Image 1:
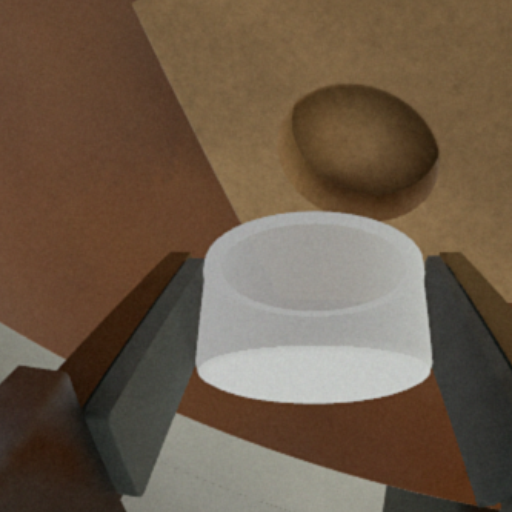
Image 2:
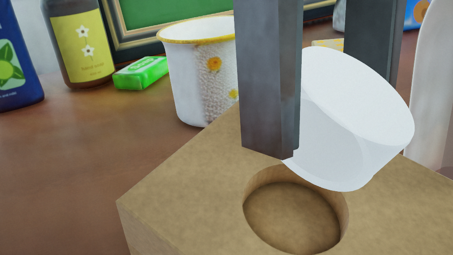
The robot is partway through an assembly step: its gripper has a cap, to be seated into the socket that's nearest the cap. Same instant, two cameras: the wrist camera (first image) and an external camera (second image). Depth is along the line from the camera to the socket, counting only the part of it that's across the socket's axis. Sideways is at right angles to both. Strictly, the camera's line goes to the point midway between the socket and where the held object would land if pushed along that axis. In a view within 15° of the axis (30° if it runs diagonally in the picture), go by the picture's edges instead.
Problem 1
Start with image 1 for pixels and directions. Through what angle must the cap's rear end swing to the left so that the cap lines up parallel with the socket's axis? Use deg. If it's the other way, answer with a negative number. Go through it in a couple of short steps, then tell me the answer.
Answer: Leading end at [313, 275]
20 mm back along its center line: [314, 381]
If it were straight, that would be at [279, 368]
The difference has a component of 37.4 px to the right
At about 6.14 px/mm, that's 37.4 / 6.14 = 6.1 mm
Its rear end leans asin(6.1 / 20) = 18° that way, so its leading end points to the left
Answer: 18
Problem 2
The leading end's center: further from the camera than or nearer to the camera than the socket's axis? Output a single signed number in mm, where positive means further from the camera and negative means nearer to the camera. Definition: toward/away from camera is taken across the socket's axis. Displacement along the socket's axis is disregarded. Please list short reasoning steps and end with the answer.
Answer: Image 1: leading end at [313, 275], socket at [356, 159]
Image 2: leading end at [316, 136], socket at [295, 204]
Let g be the gap along the axis, d the offset away from image 1's camera, and s the offset to the right in image 1
s ≈ -0.1 mm
In image 1 it looks 22.5 mm out along the axis: 0.59 g + 0.81 d = 22.5
In image 2 it looks 22.3 mm out along the axis: 0.59 g - 0.58 d + 0.56 s = 22.3
Solving: g = 38.0 mm, d = 0.1 mm
Answer: 0.1
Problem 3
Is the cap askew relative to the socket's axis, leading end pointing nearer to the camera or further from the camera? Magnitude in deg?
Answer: 9 deg nearer
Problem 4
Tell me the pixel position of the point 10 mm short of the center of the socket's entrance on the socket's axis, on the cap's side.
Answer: [347, 183]
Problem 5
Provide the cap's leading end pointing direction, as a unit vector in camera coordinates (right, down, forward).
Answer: [0.01, -0.86, 0.50]
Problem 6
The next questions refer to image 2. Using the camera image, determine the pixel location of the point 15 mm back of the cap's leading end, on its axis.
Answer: [344, 103]
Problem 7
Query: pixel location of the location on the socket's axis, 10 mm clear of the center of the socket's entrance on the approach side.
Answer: [299, 189]
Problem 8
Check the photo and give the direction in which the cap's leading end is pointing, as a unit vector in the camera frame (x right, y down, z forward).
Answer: [-0.38, 0.65, 0.66]
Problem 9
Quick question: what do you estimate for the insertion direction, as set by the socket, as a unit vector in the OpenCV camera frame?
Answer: [-0.05, 0.71, 0.70]
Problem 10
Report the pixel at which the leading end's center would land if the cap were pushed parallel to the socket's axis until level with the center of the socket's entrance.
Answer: [294, 205]
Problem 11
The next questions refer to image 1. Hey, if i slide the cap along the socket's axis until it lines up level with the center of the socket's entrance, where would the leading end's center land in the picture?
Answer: [355, 159]
